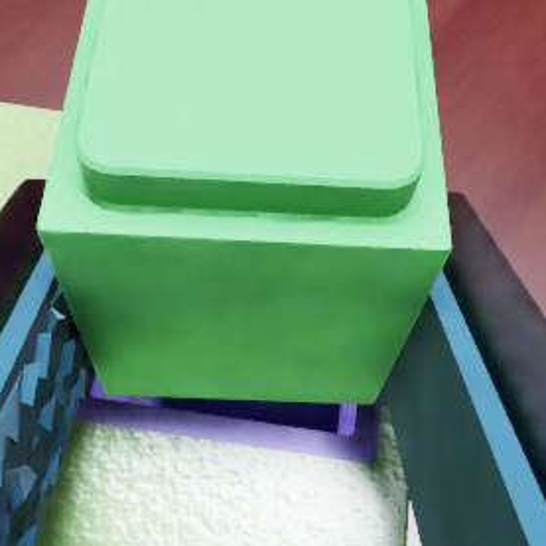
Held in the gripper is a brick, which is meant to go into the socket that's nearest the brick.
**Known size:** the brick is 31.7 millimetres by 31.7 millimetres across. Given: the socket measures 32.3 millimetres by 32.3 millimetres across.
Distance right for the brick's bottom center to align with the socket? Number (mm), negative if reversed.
0

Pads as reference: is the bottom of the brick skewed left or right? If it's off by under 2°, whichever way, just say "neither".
neither

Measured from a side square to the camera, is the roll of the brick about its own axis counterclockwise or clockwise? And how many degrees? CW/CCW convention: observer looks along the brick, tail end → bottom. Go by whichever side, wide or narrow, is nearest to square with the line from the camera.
clockwise, 1°

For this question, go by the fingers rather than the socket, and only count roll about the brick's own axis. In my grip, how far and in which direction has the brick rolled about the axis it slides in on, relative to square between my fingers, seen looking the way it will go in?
2° clockwise

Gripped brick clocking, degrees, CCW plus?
-2°

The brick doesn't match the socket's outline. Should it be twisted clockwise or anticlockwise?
clockwise

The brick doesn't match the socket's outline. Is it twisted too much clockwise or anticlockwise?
anticlockwise

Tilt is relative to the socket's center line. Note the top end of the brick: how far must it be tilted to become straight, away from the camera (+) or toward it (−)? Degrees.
-3°
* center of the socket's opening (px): x=243, y=293
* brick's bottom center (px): x=247, y=277
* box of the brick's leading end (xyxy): [103, 168, 374, 405]
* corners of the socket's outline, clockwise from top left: x=149, y=171, x=375, y=204, x=353, y=436, x=89, y=396
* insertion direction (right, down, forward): [-0.06, 0.50, 0.86]
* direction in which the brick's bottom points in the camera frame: [-0.07, 0.54, 0.84]
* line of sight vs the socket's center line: 22°
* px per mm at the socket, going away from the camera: 7.1
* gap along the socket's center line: 4 mm
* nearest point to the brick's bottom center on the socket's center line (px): x=243, y=282
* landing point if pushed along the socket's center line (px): x=246, y=288
